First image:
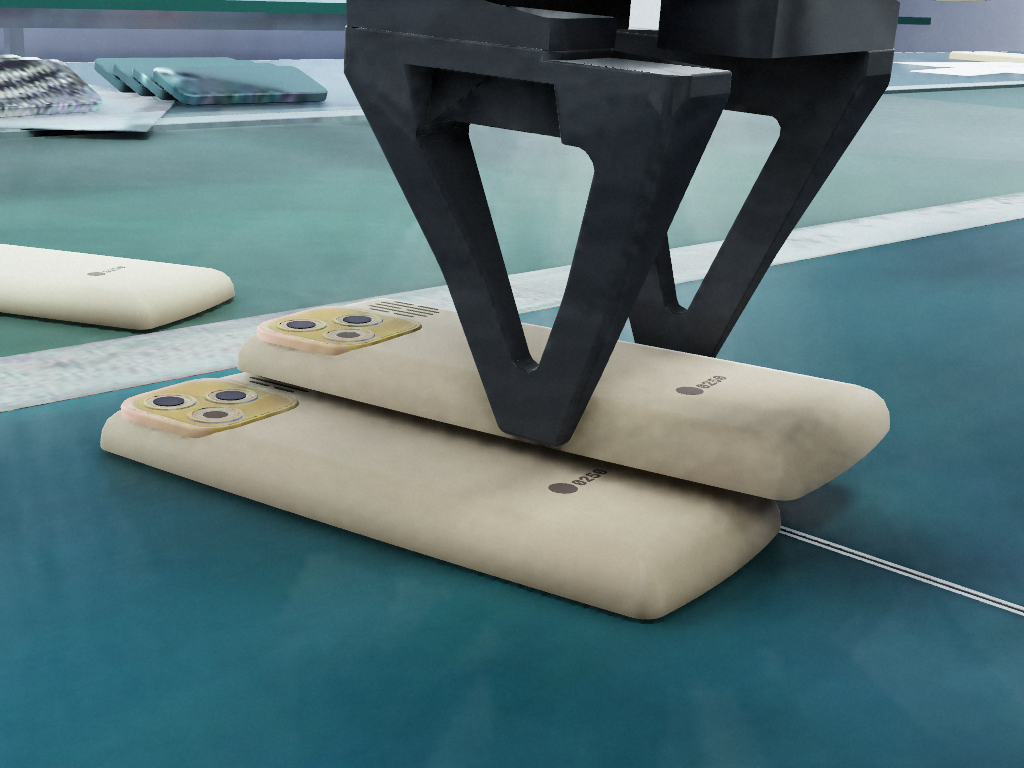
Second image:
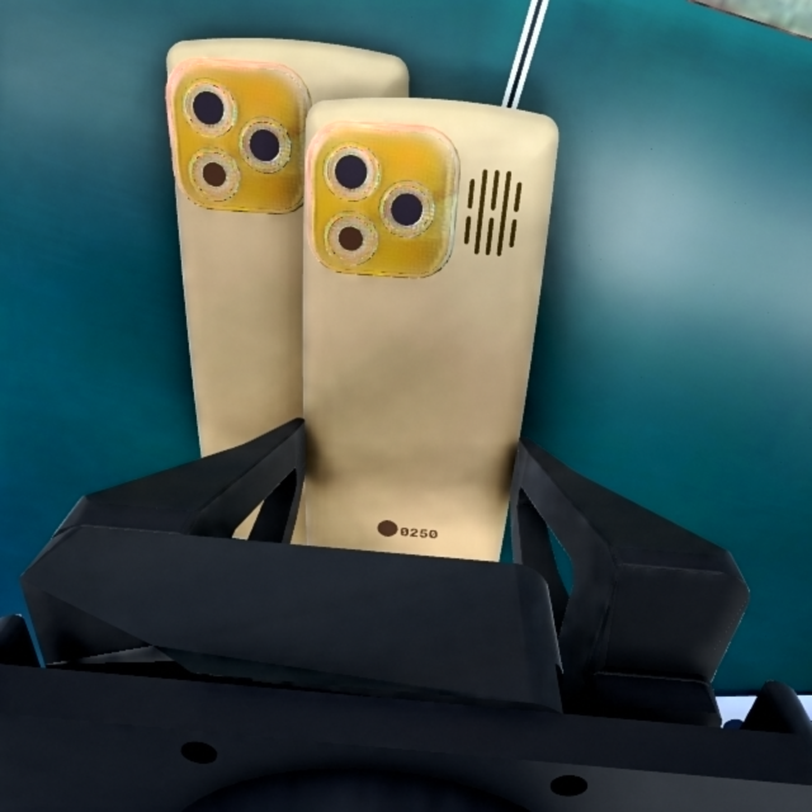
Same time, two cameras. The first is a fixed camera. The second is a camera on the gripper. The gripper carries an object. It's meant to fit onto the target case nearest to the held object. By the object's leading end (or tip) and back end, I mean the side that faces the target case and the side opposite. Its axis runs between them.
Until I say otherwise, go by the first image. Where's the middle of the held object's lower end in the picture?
(546, 396)
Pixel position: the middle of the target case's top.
(418, 439)
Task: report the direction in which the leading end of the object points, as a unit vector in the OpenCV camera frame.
[-0.03, 0.96, 0.28]
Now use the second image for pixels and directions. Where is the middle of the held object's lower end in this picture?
(413, 396)
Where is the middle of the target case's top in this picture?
(286, 348)
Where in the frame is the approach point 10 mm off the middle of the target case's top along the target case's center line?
(278, 365)
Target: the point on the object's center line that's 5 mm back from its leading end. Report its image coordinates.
(412, 406)
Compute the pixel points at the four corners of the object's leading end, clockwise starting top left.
(296, 91), (570, 108), (492, 603), (308, 588)
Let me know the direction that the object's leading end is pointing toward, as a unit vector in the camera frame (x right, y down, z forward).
[0.06, -0.48, 0.88]
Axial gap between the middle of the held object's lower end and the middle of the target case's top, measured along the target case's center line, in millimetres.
3.4 mm
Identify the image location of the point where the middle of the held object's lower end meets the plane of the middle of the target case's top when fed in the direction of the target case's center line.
(413, 390)
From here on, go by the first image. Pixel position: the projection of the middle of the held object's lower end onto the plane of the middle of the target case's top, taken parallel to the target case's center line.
(545, 411)
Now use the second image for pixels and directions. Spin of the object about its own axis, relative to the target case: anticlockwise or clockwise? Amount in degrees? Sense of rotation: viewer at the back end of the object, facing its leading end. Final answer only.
1° clockwise
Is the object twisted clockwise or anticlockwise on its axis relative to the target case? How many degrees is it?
1° clockwise
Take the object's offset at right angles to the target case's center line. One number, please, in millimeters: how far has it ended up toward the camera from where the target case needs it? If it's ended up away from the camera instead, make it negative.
-2.4 mm
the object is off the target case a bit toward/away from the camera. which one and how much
away, 2.4 mm
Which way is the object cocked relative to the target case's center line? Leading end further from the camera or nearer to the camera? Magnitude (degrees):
0°
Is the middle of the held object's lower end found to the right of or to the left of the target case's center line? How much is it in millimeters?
33.6 mm right
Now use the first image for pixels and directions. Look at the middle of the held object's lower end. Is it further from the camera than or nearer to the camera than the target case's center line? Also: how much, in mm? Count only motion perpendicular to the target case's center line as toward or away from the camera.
21.8 mm further
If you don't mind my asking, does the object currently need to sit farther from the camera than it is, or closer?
closer
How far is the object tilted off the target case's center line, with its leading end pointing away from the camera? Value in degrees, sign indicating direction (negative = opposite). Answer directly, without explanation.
0
